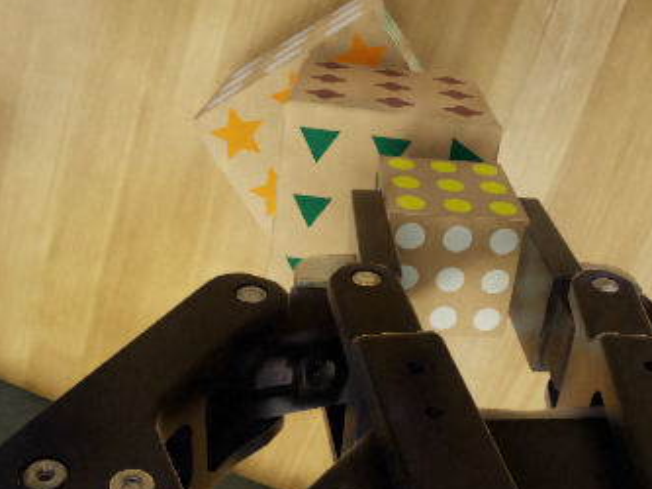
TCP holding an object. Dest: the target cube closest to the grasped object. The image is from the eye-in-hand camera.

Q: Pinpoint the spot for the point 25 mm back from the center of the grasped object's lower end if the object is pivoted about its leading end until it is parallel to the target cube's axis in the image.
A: x=439, y=259
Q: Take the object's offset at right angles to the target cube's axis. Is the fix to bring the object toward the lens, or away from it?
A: Away from the lens, 2.2 mm.
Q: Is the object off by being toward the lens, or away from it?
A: Toward the lens, 2.2 mm.
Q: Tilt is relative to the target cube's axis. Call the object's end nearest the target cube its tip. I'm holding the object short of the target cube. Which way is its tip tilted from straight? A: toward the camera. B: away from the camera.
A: A
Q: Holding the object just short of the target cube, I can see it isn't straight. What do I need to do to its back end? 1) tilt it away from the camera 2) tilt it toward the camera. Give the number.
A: 2
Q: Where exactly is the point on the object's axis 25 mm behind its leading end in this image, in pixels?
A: x=446, y=268
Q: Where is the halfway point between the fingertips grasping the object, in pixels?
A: x=441, y=232
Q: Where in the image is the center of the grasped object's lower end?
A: x=431, y=214
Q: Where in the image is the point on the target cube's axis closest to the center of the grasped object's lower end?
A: x=380, y=227
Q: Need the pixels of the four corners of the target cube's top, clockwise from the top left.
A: x=284, y=99, x=503, y=127, x=465, y=319, x=265, y=295
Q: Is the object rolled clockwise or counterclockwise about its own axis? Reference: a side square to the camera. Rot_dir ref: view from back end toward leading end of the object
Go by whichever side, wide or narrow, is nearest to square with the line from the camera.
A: Clockwise
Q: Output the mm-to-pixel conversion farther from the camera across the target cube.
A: 3.7
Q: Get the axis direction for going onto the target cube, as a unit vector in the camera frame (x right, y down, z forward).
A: [0.08, -0.31, 0.95]
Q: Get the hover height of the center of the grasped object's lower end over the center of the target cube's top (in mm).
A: 7.6 mm
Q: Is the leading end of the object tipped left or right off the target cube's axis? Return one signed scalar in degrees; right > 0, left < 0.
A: -3.3
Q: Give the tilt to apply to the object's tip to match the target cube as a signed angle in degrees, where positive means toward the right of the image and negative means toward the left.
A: +3.3°
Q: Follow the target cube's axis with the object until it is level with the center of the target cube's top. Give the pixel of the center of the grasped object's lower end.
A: x=429, y=202
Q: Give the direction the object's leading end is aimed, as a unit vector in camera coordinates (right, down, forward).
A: [0.01, -0.39, 0.92]
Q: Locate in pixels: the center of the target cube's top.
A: x=380, y=215
